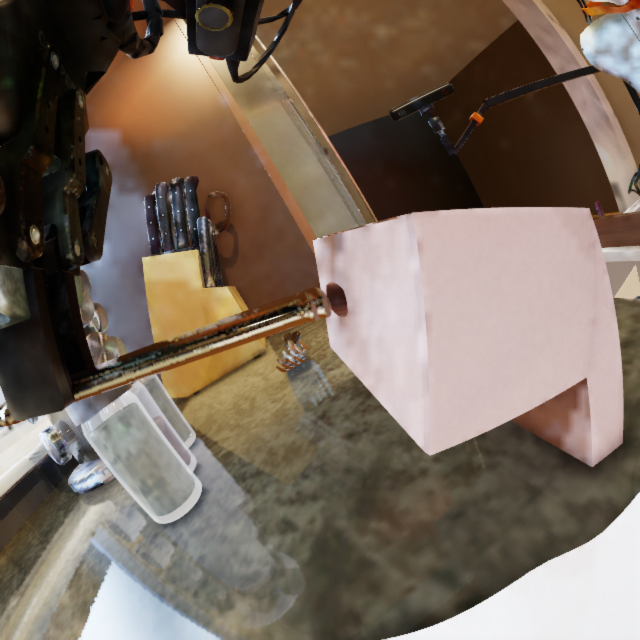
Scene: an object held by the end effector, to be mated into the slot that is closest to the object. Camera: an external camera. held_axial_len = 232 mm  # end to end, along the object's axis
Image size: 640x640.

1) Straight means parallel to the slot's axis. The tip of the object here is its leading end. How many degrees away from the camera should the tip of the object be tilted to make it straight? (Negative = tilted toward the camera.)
-5.1°

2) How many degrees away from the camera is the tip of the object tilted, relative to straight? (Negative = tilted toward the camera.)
5.1°

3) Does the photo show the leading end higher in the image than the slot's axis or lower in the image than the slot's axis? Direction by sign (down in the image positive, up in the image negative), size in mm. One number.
0

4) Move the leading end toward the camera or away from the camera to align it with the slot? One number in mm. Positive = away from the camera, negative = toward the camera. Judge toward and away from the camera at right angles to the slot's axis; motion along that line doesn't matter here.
0

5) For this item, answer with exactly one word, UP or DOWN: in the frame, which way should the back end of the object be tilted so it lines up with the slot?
UP

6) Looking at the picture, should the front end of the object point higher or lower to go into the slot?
lower

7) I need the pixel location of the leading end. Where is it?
(323, 300)

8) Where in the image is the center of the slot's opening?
(335, 299)

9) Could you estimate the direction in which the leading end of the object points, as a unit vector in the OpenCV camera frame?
[0.91, -0.32, 0.25]

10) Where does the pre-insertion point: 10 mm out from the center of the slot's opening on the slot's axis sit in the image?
(301, 306)

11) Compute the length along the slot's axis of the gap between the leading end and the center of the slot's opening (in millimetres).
3 mm

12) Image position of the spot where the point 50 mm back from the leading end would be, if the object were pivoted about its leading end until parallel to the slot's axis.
(152, 335)

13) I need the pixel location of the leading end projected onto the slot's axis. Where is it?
(324, 301)
